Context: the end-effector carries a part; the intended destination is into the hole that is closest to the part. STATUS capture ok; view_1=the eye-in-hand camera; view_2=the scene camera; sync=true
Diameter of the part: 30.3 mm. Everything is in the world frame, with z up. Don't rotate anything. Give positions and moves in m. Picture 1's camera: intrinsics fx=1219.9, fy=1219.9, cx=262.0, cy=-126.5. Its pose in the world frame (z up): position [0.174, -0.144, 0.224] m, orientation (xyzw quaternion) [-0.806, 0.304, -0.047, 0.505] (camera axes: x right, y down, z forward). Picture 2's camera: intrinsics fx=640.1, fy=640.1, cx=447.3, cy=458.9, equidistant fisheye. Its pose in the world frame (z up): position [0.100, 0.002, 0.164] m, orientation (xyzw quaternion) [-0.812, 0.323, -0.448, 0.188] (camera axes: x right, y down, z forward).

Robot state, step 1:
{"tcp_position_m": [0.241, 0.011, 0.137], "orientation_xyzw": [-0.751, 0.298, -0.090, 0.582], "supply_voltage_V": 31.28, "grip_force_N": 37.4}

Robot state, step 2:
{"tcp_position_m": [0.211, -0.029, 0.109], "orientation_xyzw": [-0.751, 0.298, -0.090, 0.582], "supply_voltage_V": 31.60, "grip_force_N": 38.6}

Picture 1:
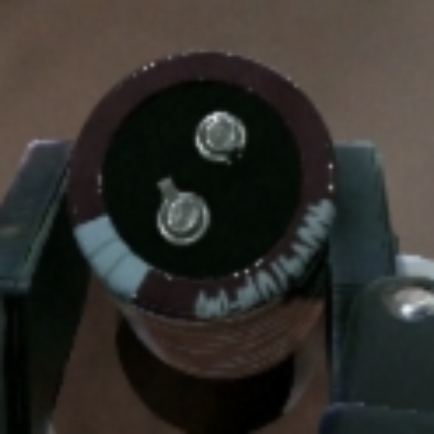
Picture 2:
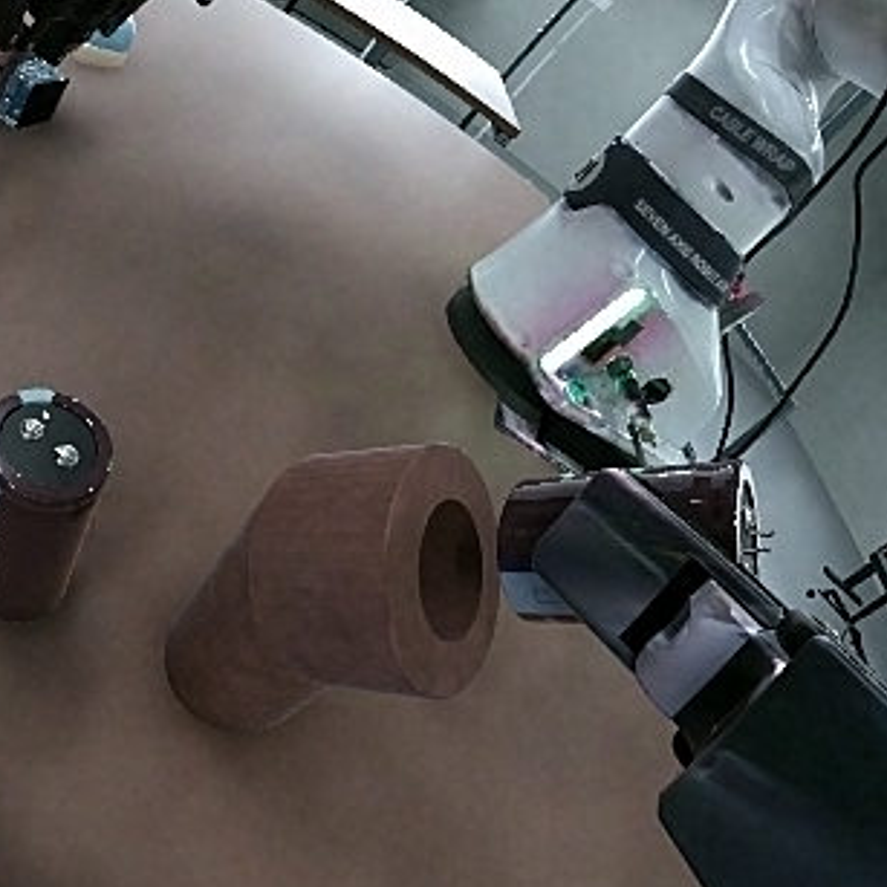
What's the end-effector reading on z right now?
0.109
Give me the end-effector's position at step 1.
[0.241, 0.011, 0.137]
